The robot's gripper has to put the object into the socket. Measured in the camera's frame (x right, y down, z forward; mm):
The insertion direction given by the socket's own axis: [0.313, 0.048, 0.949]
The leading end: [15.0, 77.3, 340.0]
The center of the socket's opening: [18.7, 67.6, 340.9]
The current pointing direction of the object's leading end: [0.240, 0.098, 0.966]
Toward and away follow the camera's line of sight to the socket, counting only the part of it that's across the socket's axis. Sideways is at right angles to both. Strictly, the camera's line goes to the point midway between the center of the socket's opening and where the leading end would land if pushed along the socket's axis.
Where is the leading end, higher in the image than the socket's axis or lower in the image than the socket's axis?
lower
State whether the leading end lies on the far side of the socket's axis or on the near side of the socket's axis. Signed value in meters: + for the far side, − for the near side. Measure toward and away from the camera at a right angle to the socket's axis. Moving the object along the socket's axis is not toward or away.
0.0079
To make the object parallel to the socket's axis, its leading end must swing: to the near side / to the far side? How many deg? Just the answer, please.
near side, 5 deg
